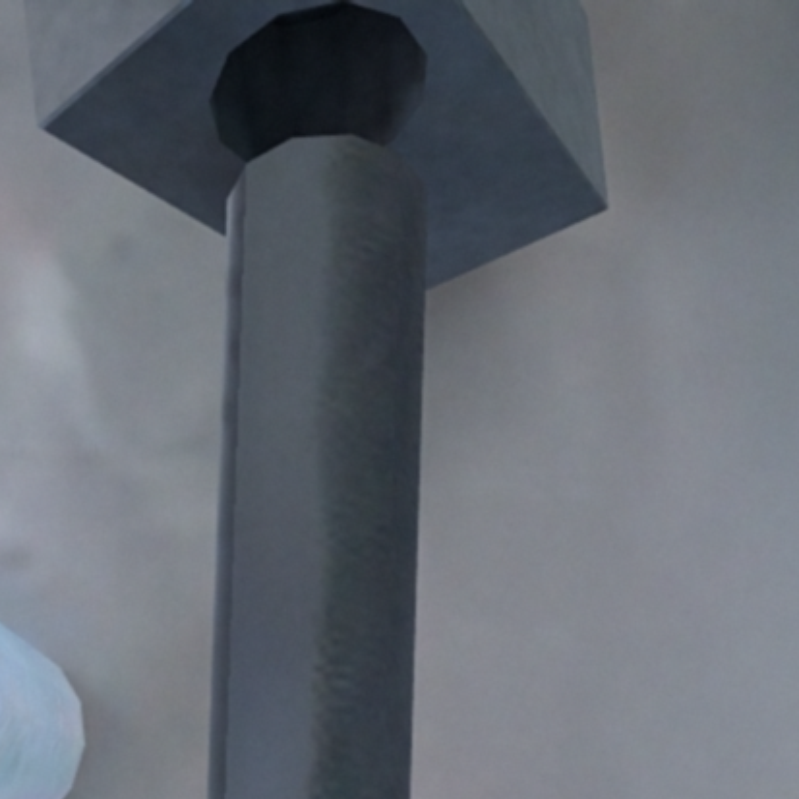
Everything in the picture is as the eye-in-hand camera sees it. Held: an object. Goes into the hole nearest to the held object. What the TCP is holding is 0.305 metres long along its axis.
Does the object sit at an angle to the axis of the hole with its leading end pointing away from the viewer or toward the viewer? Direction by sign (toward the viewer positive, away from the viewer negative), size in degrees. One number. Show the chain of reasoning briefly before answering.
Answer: If it were straight, the object would be seen about 58° from end-on
It's seen about 55° from end-on
Its back end leans 58 - 55 = 3° toward the viewer, so its leading end points away from the viewer
Final answer: -3
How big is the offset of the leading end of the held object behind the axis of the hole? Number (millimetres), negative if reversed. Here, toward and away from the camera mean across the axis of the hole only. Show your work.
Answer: Leading end at (327, 210), hole at (318, 100)
Gap along the axis ≈ 16.9 mm
Pushed straight in, it lands at (317, 118)
Its miss has a component of 17.8 px away from the viewer
Scale that way ≈ 4.18 px/mm
Offset = 17.8 / 4.18 = 4.3 mm
Final answer: 4.3
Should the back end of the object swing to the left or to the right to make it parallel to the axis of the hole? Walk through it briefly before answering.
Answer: Leading end at (327, 210)
50 mm back along its center line: (321, 481)
If it were straight, that would be at (357, 484)
The difference has a component of 34.7 px to the left
At about 5.62 px/mm, that's 34.7 / 5.62 = 6.2 mm
Its back end leans asin(6.2 / 50) = 7° that way, so its leading end points to the right
Final answer: right
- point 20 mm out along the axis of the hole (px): (330, 212)
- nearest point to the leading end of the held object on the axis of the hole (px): (328, 195)
